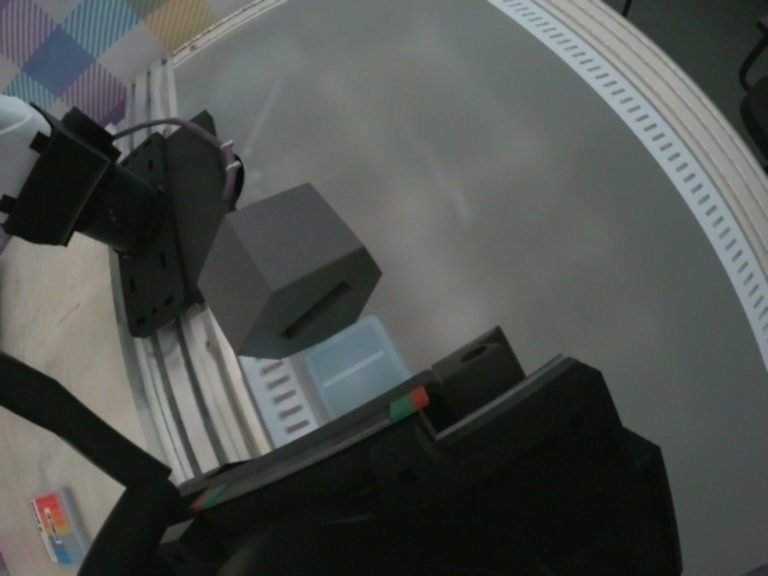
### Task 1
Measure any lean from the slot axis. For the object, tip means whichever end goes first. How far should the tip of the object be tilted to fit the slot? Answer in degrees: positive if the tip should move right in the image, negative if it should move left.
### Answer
-11°
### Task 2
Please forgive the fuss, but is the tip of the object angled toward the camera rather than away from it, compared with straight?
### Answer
No
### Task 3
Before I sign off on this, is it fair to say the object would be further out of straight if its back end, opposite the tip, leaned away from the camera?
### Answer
No
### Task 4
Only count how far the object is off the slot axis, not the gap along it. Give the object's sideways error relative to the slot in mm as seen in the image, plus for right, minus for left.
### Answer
+2 mm
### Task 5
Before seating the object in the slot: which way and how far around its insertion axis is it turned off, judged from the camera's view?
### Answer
clockwise 3°
